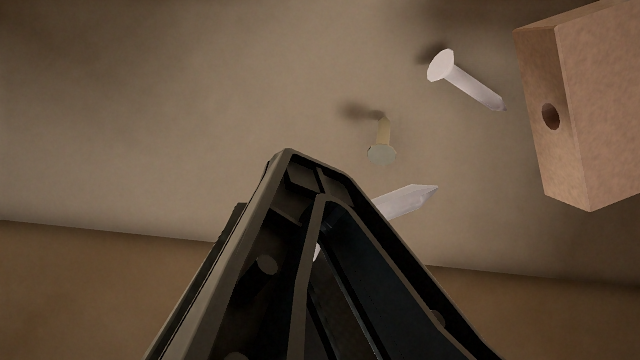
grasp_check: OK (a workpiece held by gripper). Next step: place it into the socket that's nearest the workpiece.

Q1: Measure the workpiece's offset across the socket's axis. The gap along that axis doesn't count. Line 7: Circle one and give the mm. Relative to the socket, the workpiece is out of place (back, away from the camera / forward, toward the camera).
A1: Back, away from the camera, 2.5 mm
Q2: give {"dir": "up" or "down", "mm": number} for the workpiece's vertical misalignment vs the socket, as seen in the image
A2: {"dir": "down", "mm": 4.8}
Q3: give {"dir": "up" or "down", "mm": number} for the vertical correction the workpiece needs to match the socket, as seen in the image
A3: {"dir": "up", "mm": 4.8}
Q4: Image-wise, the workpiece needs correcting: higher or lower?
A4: Higher
